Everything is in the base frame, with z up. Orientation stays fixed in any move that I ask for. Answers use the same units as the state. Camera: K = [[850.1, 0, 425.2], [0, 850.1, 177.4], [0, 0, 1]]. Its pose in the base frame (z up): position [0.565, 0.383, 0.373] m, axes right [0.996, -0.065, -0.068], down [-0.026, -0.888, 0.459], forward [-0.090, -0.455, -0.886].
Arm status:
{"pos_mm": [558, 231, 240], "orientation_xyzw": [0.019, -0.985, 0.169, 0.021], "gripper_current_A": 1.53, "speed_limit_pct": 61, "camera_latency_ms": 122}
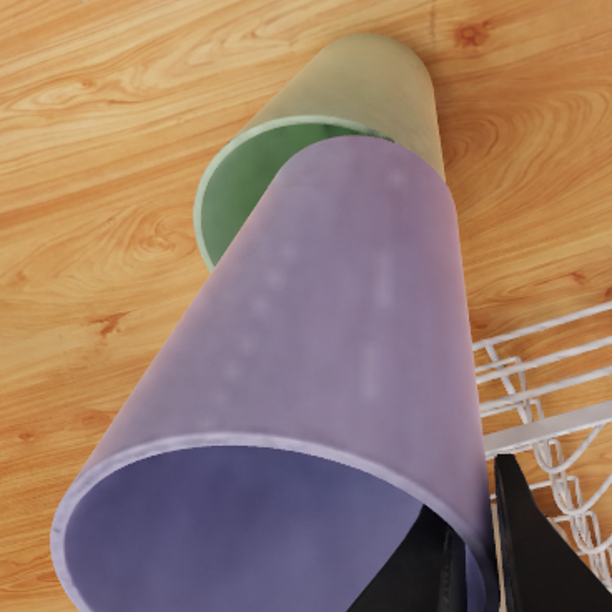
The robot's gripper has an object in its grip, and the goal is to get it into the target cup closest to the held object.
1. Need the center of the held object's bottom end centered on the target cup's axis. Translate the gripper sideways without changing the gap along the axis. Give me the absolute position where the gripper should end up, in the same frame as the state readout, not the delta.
[542, 219, 240]
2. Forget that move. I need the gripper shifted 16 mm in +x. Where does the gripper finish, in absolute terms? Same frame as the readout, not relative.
[574, 231, 240]
